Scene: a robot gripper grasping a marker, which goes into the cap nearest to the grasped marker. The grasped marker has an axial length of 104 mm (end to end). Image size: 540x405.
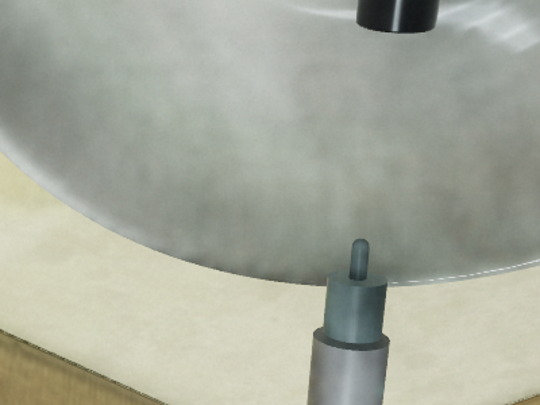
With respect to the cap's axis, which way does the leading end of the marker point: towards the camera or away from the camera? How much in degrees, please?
10 degrees away
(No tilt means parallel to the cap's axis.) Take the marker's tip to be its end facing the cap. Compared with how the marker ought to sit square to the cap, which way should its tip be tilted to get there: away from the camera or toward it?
Toward it
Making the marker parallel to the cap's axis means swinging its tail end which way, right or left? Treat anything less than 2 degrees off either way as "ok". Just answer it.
ok
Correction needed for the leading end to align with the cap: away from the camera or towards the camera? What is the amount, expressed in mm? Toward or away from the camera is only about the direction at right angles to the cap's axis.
14.7 mm away
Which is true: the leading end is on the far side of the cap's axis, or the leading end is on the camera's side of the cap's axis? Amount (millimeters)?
14.7 mm to the camera's side
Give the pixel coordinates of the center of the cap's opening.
(395, 25)
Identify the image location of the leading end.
(361, 238)
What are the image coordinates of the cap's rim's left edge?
(360, 23)
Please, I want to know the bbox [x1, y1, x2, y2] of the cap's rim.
[360, 18, 430, 32]
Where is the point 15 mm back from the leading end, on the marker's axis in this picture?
(352, 327)
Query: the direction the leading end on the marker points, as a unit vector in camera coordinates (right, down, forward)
[0.03, -0.96, -0.29]
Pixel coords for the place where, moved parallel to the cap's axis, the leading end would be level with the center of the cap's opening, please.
(384, 45)
